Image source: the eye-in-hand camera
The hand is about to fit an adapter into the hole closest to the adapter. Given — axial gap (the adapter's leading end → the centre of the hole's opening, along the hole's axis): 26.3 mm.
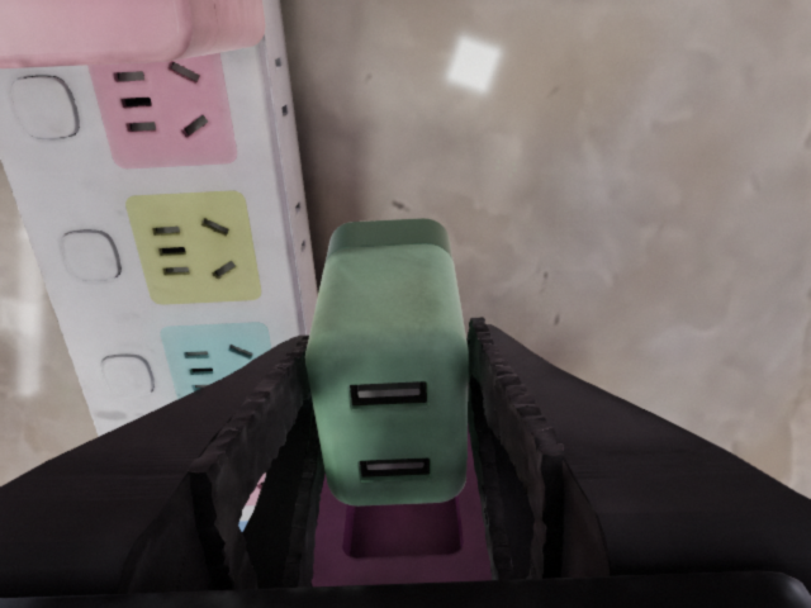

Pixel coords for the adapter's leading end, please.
(398, 426)

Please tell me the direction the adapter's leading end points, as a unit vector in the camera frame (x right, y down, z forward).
[0.05, 0.84, 0.54]

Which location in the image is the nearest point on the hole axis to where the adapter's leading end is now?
(396, 400)

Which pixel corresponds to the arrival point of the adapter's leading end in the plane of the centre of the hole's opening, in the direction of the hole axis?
(404, 512)

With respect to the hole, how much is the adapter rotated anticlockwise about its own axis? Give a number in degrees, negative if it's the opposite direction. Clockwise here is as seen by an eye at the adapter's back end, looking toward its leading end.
0

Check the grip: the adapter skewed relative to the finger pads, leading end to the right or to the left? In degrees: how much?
0 degrees

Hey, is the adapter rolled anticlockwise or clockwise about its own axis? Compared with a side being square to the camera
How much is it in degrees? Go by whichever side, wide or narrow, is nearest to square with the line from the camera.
Clockwise, 3 degrees

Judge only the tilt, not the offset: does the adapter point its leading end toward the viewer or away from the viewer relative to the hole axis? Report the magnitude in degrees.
Away, 7 degrees

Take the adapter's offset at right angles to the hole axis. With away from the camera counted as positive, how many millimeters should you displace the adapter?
10 mm

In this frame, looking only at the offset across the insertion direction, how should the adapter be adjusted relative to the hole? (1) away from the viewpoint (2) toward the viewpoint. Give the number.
1
